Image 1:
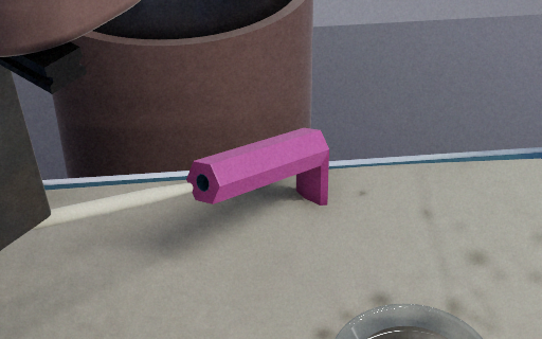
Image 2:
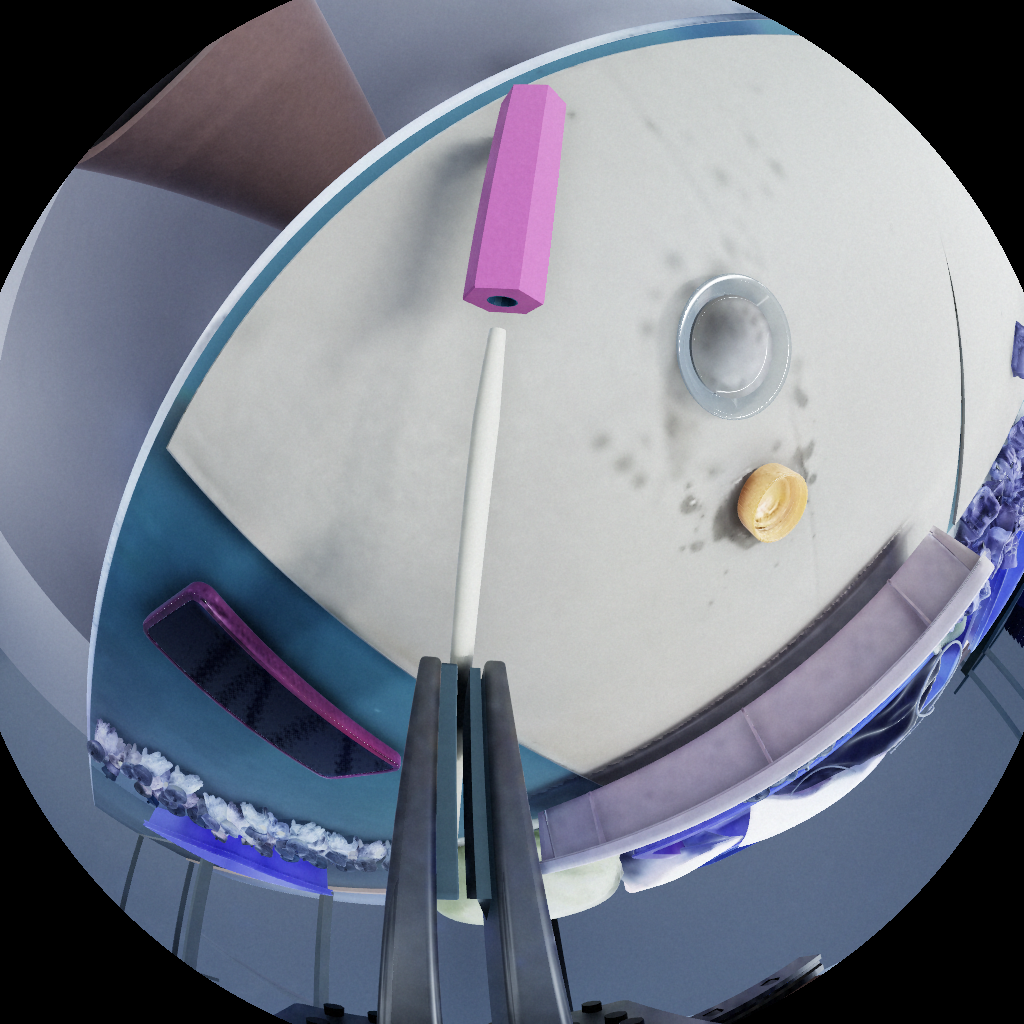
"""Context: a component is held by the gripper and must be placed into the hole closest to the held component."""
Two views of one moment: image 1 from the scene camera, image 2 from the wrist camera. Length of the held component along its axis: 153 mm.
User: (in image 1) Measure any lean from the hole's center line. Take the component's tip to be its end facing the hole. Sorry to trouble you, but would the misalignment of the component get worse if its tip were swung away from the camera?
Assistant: Yes

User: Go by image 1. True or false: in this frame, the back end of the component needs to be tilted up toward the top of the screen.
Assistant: False
